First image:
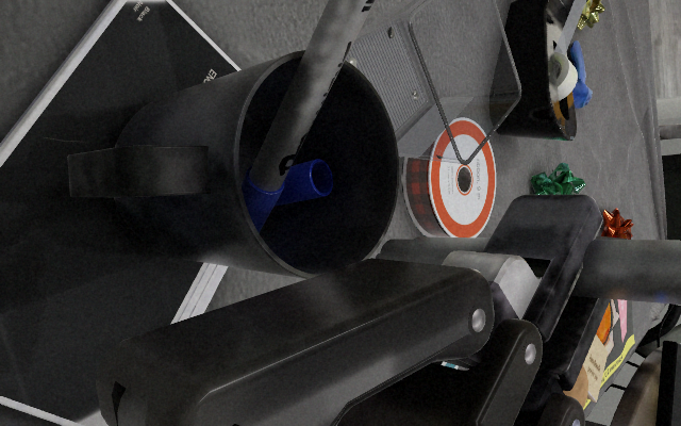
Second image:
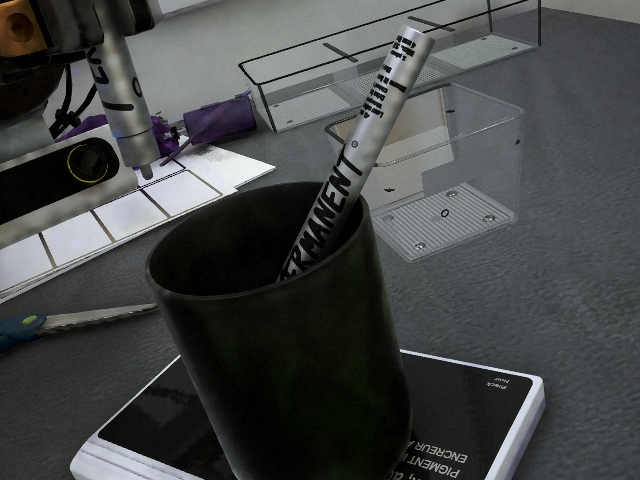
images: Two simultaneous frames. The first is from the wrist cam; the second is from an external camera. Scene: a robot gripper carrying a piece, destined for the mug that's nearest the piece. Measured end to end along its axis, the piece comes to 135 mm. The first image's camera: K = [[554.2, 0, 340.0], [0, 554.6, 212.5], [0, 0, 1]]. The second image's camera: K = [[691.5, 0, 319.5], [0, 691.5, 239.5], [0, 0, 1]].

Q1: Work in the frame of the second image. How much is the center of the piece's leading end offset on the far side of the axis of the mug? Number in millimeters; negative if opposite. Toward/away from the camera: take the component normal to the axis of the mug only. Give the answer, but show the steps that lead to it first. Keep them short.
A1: The second image: leading end at [149, 179], mug at [255, 232]
The first image: leading end at [376, 258], mug at [328, 166]
Let g be the gap along the axis, d the offset away from the second image's camera, and s the offset to the right in the second image
s ≈ -28.8 mm
In the second image it looks 29.1 mm out along the axis: 0.91 g + 0.42 d + 0.03 s = 29.1
In the first image it looks 12.9 mm out along the axis: 0.7 g - 0.7 d - 0.13 s = 12.9
Solving: g = 26.7 mm, d = 13.6 mm
=> +13.6
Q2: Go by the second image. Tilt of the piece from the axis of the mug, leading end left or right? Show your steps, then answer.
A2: Leading end at [149, 179]
30 mm back along its center line: [121, 96]
If it were straight, that would be at [117, 98]
The difference has a component of 4.6 px right
At about 3.07 px/mm, that's 4.6 / 3.07 = 1.5 mm
Its tail end leans asin(1.5 / 30) = 3° that way, so its leading end points left
=> Left
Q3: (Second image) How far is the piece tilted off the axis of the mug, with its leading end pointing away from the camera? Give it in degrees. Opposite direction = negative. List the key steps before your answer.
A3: Leading end at [149, 179]
30 mm back along its center line: [121, 96]
If it were straight, that would be at [117, 98]
The difference has a component of 1.0 px away from the camera
At about 0.63 px/mm, that's 1.0 / 0.63 = 1.6 mm
Its tail end leans asin(1.6 / 30) = 3° that way, so its leading end points toward the camera
=> -3
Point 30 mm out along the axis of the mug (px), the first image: [393, 160]
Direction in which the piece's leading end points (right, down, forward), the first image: [-0.66, 0.03, 0.75]
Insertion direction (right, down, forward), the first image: [-0.71, 0.00, 0.70]
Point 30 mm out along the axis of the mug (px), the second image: [230, 155]
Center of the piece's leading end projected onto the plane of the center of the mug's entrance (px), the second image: [174, 244]
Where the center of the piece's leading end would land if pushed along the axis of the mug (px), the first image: [319, 253]
